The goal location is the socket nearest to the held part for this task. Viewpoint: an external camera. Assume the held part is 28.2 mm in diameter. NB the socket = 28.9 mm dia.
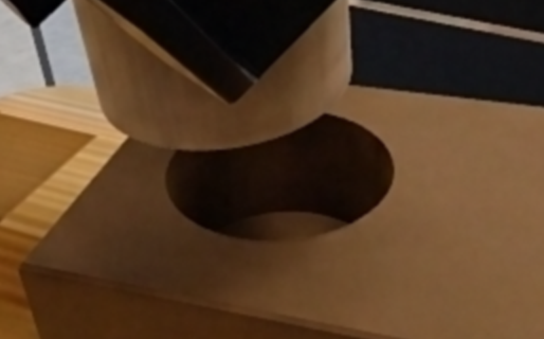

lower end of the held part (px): [225, 81]
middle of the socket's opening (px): [278, 168]
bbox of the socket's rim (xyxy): [165, 109, 394, 240]
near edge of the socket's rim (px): [287, 240]
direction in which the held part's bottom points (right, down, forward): [0.11, 0.77, 0.63]
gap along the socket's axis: 15.1 mm
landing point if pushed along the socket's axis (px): [236, 190]
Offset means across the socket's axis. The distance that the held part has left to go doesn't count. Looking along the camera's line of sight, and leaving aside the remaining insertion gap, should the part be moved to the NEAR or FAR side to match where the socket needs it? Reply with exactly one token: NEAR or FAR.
FAR
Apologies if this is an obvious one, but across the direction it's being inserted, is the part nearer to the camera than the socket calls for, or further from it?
nearer
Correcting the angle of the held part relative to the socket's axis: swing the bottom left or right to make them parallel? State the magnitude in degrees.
left, 3°
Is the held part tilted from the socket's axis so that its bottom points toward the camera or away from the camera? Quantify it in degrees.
0°
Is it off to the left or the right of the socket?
left
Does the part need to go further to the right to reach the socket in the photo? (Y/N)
Y
